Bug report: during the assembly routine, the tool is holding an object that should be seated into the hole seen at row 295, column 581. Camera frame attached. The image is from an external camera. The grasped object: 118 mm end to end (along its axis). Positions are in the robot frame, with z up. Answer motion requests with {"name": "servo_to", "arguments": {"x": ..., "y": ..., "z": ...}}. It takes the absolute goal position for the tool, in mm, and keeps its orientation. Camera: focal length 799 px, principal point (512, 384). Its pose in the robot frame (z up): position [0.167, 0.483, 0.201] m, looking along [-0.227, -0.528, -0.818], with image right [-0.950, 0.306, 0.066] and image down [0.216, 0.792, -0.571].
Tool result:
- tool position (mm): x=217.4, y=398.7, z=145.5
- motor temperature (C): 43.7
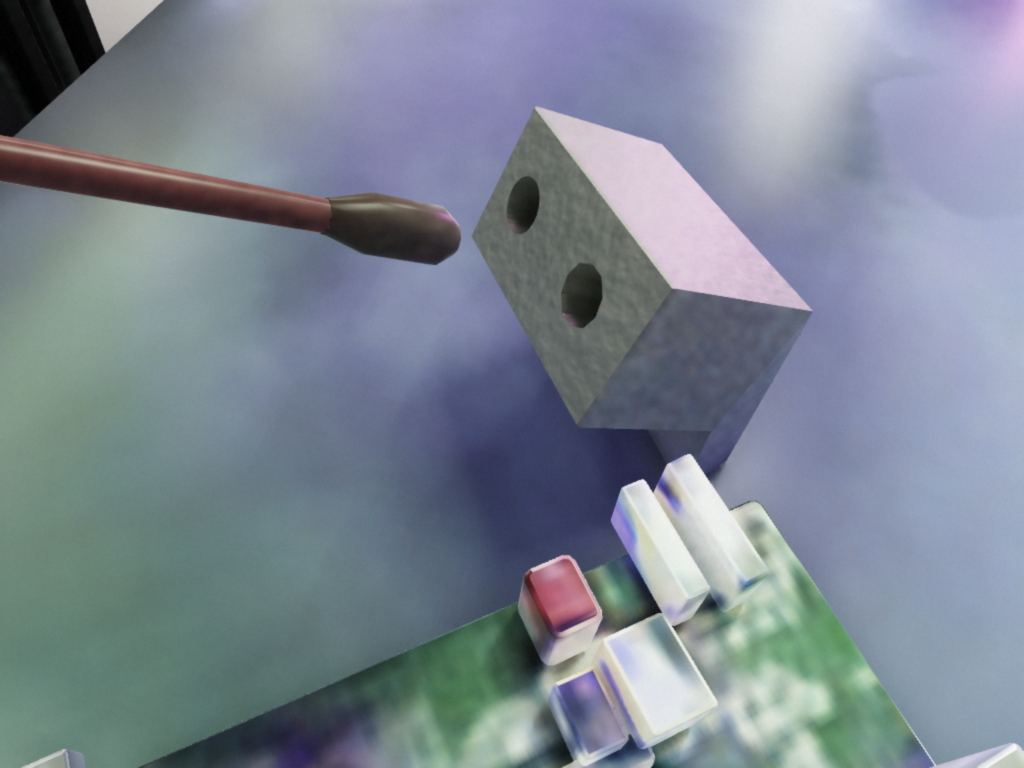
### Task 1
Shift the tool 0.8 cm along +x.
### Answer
{"name": "servo_to", "arguments": {"x": 225.4, "y": 398.7, "z": 145.5}}
